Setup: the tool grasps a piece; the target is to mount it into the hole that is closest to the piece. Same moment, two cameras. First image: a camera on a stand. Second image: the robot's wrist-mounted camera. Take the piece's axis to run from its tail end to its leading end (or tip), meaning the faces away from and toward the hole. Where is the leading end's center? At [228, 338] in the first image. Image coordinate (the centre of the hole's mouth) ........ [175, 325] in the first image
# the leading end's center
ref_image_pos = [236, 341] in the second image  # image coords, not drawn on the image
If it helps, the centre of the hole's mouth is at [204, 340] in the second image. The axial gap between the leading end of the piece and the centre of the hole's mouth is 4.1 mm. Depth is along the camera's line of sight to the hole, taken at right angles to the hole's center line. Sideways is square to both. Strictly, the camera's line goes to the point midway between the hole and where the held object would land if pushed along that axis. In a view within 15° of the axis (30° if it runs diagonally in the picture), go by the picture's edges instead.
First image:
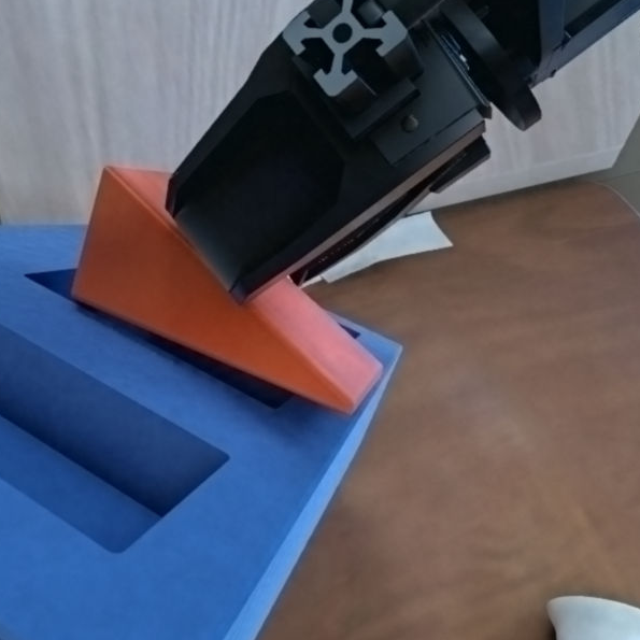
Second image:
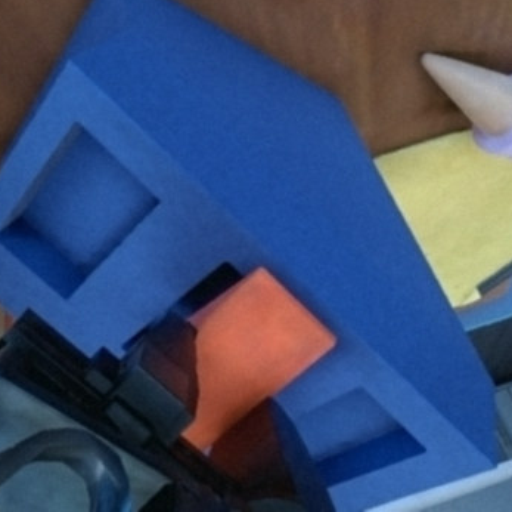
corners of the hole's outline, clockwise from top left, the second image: [119, 347], [226, 260], [304, 333], [186, 404]
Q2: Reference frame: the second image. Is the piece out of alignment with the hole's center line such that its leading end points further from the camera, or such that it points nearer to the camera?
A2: nearer
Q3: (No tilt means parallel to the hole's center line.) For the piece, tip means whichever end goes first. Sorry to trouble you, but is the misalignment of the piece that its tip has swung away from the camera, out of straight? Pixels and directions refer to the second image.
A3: No
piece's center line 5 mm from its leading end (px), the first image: [235, 315]
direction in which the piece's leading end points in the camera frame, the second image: [0.35, -0.58, 0.73]
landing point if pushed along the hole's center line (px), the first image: [221, 357]
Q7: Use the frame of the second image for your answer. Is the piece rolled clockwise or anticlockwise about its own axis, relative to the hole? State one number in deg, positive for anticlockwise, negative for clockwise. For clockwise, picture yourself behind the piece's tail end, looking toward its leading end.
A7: 0
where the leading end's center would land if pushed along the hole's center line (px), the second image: [240, 332]
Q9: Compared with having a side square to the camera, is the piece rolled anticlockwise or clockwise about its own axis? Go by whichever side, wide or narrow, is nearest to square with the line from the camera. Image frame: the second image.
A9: clockwise
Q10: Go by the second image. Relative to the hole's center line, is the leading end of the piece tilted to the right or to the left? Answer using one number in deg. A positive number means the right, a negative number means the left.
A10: +1
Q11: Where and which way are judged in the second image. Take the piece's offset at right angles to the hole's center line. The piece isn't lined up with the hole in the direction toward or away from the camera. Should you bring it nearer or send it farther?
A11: Farther
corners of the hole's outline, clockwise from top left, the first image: [21, 274], [101, 265], [318, 373], [278, 411]
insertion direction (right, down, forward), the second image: [0.32, -0.53, 0.78]
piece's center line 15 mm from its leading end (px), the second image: [216, 380]
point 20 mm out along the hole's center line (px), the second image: [178, 387]
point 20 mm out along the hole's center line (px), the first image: [208, 238]
